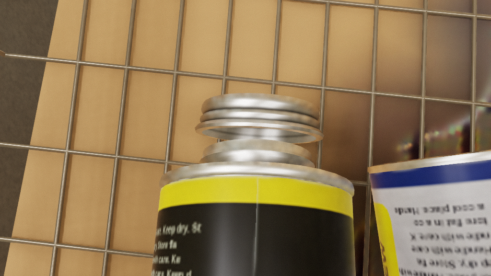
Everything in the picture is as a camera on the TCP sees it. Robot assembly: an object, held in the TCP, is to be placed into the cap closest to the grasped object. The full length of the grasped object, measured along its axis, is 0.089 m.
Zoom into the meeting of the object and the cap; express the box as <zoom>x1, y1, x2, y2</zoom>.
<zoom>120, 6, 390, 276</zoom>
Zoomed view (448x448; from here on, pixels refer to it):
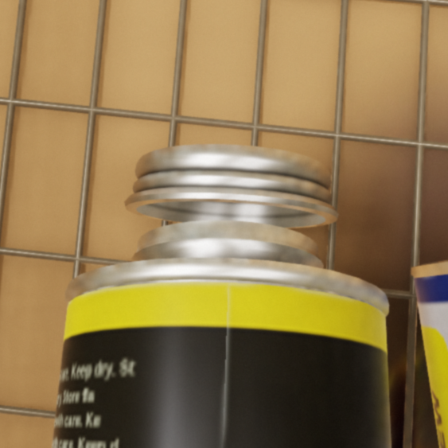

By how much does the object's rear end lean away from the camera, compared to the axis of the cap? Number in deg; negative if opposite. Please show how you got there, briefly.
If it were straight, the object would be seen about 86° from end-on
It's seen about 74° from end-on
Its rear end leans 86 - 74 = 12° closer to the camera, so its leading end points farther from the camera
So: -12

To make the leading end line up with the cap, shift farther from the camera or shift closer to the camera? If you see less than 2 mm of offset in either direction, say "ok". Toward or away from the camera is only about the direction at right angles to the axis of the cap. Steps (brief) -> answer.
Leading end at [227, 249], cap at [230, 216]
Gap along the axis ≈ 8.1 mm
Pushed straight in, it lands at [229, 213]
Its miss has a component of 2.7 px closer to the camera
Scale that way ≈ 0.57 px/mm
Offset = 2.7 / 0.57 = 4.7 mm
So: Farther

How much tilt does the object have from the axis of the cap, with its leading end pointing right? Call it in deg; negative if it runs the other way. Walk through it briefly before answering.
Leading end at [227, 249]
30 mm back along its center line: [222, 387]
If it were straight, that would be at [219, 387]
The difference has a component of 3.2 px right
At about 4.71 px/mm, that's 3.2 / 4.71 = 0.7 mm
Its rear end leans asin(0.7 / 30) = 1° that way, so its leading end points left
So: -1

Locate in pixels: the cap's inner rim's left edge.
[136, 210]

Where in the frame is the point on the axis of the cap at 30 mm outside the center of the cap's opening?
[223, 347]

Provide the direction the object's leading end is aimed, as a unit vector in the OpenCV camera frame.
[0.04, -0.94, 0.33]
